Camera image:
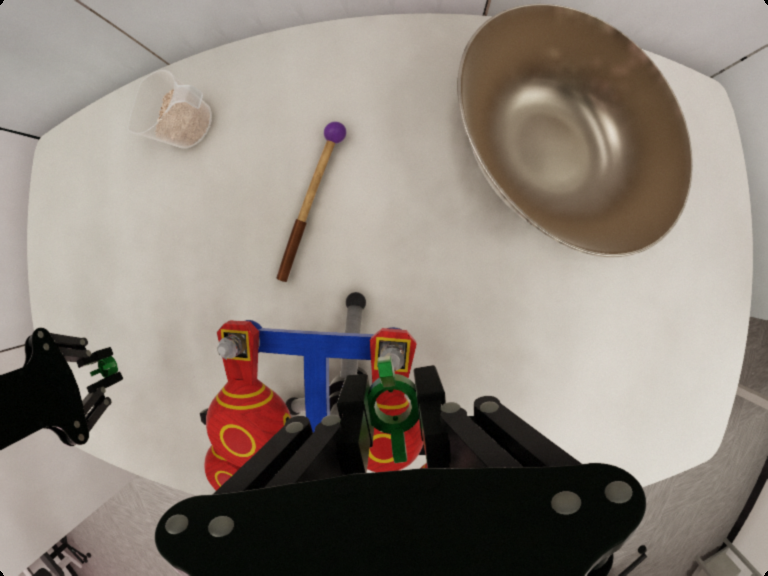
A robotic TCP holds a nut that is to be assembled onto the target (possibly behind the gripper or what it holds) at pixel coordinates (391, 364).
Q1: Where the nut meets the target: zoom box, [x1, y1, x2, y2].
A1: [350, 340, 480, 470]
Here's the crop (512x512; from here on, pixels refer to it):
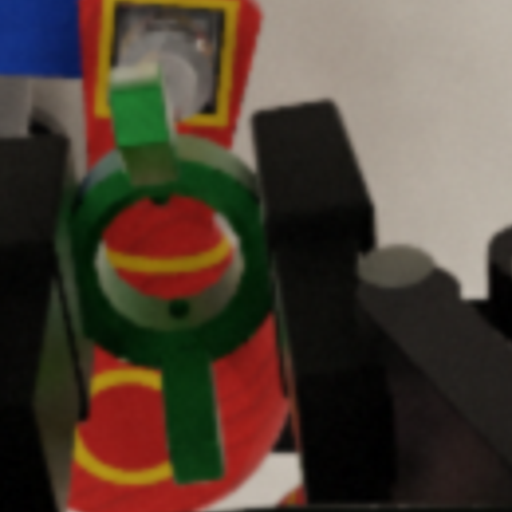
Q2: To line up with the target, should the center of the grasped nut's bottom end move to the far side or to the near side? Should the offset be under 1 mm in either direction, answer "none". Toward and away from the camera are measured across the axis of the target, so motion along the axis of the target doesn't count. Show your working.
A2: Leading end at (170, 231), target at (162, 96)
Gap along the axis ≈ 29.0 mm
Pushed straight on, it lands at (183, 120)
Its miss has a component of 21.2 px to the far side
Scale that way ≈ 8.64 px/mm
Offset = 21.2 / 8.64 = 2.5 mm
Answer: Near side
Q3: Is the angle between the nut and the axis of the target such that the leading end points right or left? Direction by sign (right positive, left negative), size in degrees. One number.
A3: -1
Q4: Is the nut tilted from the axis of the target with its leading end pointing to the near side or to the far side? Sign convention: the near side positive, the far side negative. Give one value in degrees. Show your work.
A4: Leading end at (170, 231)
10 mm back along its center line: (169, 264)
If it were straight, that would be at (164, 282)
The difference has a component of 17.4 px to the near side
At about 10.96 px/mm, that's 17.4 / 10.96 = 1.6 mm
Its back end leans asin(1.6 / 10) = 9° that way, so its leading end points to the far side
Answer: -9
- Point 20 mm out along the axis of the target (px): (150, 164)
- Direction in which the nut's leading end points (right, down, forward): [0.03, 0.06, 1.00]
